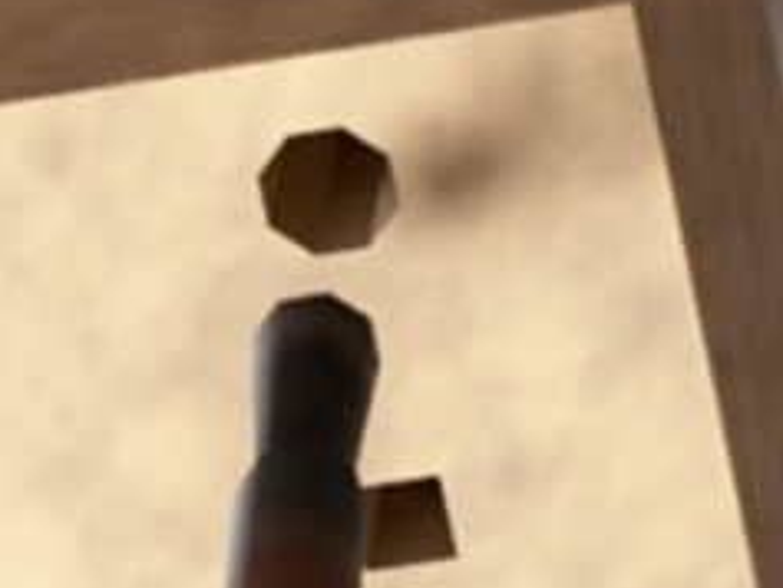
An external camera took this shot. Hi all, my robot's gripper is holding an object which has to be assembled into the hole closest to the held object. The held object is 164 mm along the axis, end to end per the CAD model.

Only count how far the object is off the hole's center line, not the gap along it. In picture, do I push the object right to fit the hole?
No
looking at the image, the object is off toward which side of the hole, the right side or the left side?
the right side
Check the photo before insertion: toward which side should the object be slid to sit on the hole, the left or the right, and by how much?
The left, 1 mm
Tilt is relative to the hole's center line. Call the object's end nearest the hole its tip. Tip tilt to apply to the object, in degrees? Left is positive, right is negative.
-1.9°
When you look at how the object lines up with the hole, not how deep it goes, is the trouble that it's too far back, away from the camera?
Yes
